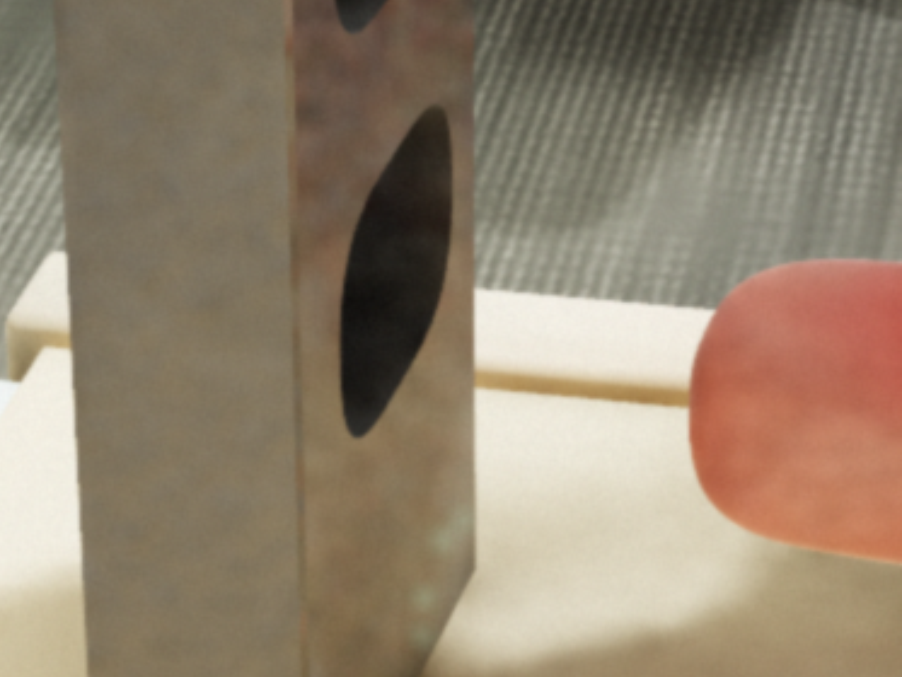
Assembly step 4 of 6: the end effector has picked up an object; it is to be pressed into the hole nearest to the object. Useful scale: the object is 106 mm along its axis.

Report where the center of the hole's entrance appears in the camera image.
x=398, y=268
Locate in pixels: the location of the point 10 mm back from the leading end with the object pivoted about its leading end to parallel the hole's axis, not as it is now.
x=798, y=398
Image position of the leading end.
x=694, y=385
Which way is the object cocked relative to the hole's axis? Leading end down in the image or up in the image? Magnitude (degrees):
0°
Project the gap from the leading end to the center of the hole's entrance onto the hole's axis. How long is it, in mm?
28.4 mm
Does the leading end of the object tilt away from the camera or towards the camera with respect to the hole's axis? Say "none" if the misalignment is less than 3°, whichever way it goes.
none
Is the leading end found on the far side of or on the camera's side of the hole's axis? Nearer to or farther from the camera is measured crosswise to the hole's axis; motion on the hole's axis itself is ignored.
far side
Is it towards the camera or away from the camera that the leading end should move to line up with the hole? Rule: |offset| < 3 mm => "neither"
towards
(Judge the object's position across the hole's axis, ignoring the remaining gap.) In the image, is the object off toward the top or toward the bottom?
Bottom
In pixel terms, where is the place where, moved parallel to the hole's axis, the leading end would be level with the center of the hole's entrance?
x=406, y=349
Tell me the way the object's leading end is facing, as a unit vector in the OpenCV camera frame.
[-0.95, -0.11, 0.30]
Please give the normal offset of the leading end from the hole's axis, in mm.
10.3
